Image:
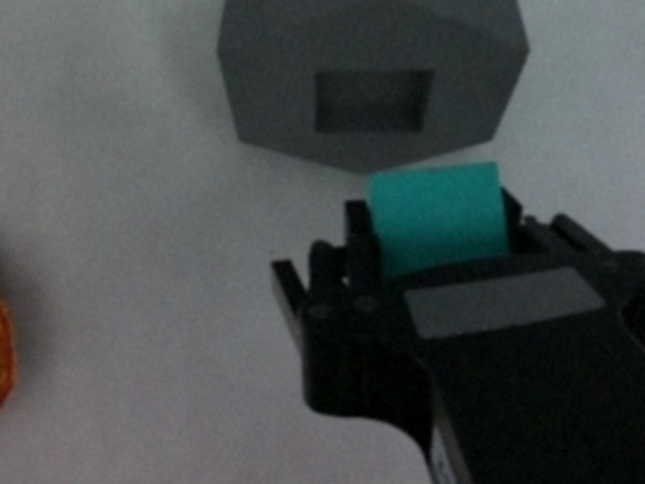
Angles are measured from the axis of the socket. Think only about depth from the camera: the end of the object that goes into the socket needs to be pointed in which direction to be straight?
Away from the camera
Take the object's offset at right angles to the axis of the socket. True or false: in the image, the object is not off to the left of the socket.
True
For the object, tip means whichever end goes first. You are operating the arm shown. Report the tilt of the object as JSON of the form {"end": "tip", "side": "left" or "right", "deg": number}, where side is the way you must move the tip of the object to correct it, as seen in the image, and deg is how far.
{"end": "tip", "side": "right", "deg": 2}
